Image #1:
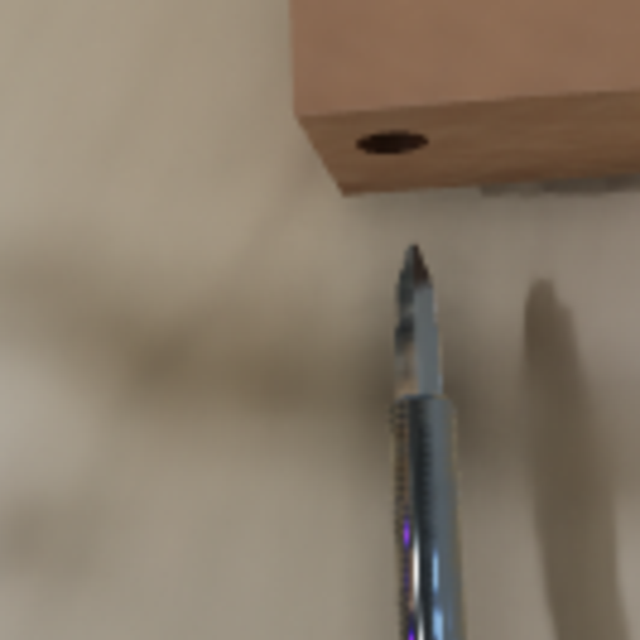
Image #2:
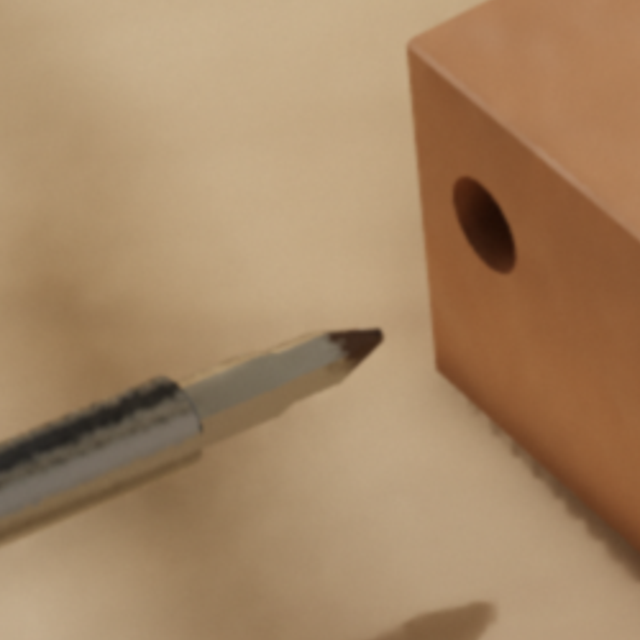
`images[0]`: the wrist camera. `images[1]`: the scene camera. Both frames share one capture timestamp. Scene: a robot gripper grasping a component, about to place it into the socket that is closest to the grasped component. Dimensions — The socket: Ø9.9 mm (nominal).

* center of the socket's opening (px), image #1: (392, 143)
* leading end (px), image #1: (413, 245)
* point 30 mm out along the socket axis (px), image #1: (404, 362)
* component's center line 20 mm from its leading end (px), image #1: (420, 388)
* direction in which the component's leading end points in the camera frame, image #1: [-0.06, -0.97, 0.25]
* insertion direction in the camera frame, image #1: [-0.07, -0.98, 0.16]
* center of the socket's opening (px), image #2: (484, 225)
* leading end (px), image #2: (379, 334)
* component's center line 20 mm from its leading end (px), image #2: (196, 412)
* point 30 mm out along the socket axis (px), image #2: (214, 364)
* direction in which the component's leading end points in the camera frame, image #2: [0.81, -0.35, 0.47]
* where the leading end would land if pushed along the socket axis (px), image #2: (498, 272)
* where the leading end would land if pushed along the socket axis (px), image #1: (408, 151)
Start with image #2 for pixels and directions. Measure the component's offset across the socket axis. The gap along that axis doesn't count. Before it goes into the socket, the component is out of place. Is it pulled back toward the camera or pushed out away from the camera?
Pushed out
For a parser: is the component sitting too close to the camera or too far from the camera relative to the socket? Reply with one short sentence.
It is too far from the camera.
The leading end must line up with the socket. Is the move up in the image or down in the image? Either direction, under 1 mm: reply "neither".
up
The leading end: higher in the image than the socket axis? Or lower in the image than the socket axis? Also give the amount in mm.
4 mm lower
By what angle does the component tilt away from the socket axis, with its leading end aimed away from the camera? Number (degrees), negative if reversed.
4
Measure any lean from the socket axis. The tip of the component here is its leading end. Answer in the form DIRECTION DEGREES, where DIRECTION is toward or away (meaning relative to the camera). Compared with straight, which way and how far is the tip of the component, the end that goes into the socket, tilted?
away 4
